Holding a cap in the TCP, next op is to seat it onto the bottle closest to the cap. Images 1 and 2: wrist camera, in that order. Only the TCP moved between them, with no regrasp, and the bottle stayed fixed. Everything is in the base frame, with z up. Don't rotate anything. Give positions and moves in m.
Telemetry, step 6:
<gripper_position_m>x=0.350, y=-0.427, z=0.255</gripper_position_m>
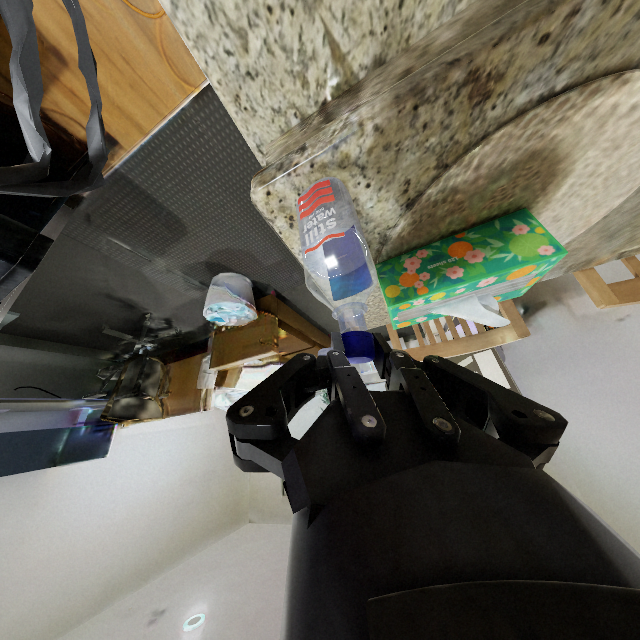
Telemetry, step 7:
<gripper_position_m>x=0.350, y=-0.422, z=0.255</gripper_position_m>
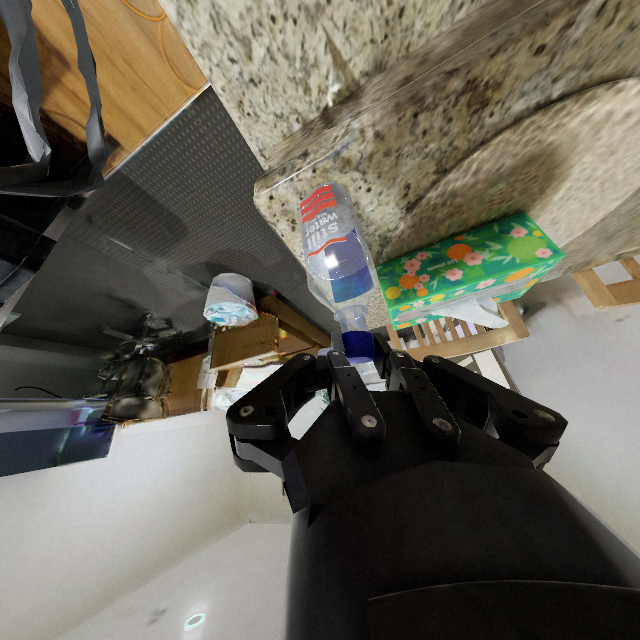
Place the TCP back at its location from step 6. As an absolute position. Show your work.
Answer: Now at x=0.350, y=-0.422, z=0.255
Move by x=0.000, y=-0.005, z=0.000
x: 0.350 + 0.000 = 0.350
y: -0.422 - 0.005 = -0.427
z: 0.255 + 0.000 = 0.255
Final answer: x=0.350, y=-0.427, z=0.255
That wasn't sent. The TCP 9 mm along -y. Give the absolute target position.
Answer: x=0.350, y=-0.431, z=0.255
